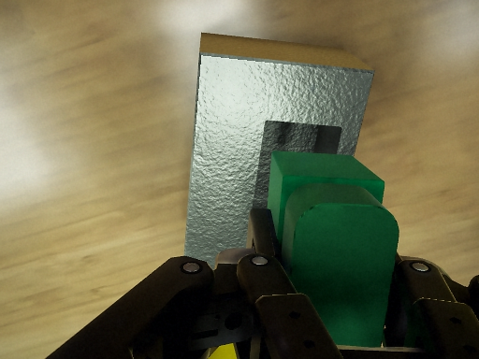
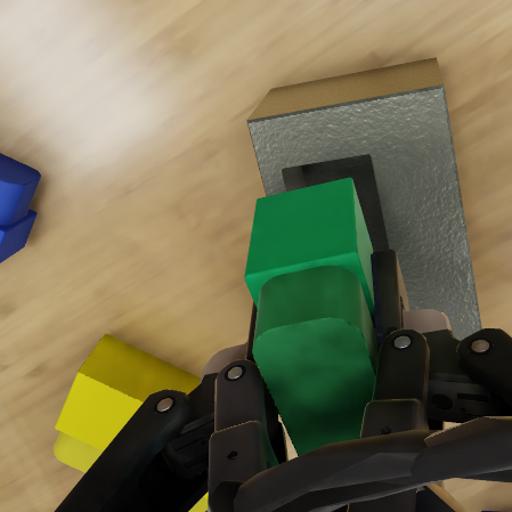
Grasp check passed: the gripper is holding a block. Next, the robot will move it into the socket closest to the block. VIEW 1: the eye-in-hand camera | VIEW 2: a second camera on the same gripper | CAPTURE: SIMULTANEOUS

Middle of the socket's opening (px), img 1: (291, 192)
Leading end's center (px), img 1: (304, 230)
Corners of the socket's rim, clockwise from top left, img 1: (265, 119), (342, 126), (313, 254), (245, 250)
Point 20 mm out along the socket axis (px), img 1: (299, 215)
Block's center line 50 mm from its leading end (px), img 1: (331, 292)
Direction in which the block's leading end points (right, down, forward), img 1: [-0.02, -0.26, 0.97]
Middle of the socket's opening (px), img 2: (343, 242)
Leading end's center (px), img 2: (329, 265)
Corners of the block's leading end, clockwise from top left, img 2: (255, 198), (351, 176), (394, 323), (309, 340)
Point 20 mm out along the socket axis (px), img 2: (338, 268)
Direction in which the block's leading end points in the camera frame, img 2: [0.01, -0.51, 0.86]
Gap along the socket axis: 24 mm
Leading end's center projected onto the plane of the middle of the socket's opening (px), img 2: (335, 233)
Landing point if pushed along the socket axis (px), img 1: (294, 200)
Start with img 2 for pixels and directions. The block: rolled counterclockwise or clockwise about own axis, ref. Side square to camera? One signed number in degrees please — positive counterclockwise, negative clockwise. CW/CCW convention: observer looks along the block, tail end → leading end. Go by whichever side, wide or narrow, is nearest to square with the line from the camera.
14
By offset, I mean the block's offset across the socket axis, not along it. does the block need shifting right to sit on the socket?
yes
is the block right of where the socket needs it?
no
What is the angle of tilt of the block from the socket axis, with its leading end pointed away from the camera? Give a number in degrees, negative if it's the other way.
-9
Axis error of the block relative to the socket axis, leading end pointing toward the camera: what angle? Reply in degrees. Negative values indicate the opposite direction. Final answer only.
9
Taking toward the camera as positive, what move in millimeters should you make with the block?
-3 mm
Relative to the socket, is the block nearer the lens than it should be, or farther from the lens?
Nearer
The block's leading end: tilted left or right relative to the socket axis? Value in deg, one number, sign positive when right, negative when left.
-7
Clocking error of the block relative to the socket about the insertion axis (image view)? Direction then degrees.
CCW 3 deg
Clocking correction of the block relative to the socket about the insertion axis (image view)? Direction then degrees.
CW 3 deg
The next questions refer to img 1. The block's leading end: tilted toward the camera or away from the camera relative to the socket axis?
Away
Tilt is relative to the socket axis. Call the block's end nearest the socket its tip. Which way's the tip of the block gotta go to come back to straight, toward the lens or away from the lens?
Toward
